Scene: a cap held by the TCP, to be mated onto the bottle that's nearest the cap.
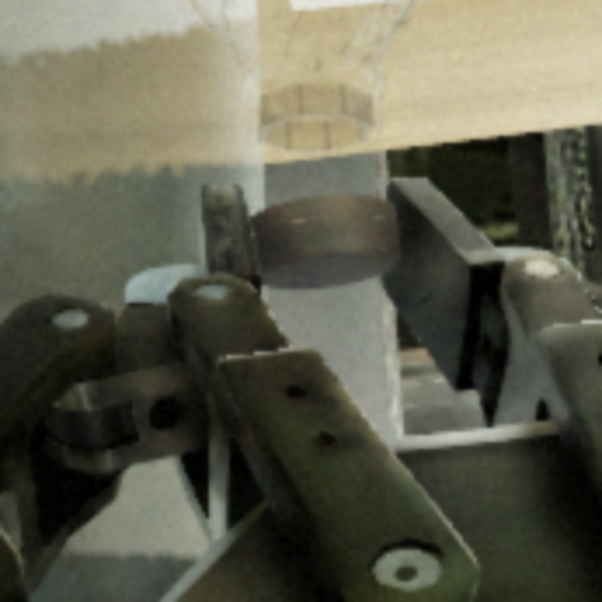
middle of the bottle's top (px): (315, 134)
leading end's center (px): (319, 219)
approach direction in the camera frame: [0.00, -0.94, 0.35]
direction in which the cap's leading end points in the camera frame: [-0.07, -0.92, 0.40]
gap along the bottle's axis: 15 mm
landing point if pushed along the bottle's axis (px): (314, 133)
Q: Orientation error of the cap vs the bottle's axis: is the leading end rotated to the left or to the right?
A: left
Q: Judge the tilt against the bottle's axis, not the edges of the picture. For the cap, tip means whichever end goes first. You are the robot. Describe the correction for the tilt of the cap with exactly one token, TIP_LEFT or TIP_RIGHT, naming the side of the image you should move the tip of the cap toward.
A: TIP_RIGHT
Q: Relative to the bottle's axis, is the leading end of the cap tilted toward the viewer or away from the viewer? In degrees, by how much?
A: away, 2 degrees
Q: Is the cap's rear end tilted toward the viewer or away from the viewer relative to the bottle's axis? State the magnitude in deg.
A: toward, 2 degrees
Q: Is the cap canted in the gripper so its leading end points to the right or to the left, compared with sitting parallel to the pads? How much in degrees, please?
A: left, 1 degree
